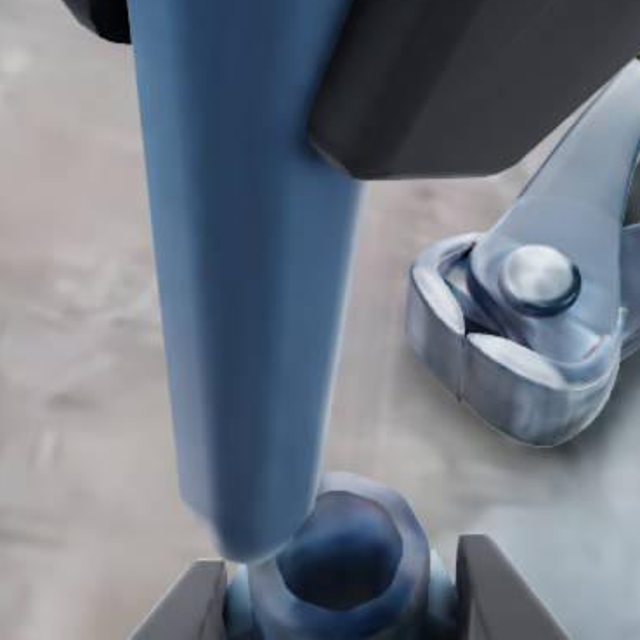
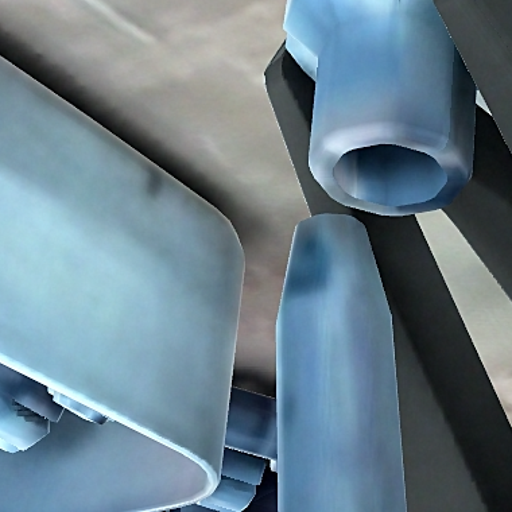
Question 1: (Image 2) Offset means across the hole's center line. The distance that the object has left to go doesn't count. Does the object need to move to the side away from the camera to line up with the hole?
No
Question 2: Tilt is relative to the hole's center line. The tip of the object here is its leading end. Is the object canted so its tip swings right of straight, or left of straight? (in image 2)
Left
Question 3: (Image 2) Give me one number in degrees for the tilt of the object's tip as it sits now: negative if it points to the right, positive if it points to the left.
+7°
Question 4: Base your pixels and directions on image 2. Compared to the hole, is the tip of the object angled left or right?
Left.
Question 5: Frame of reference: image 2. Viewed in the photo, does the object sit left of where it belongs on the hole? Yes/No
Yes
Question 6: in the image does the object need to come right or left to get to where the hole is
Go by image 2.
right
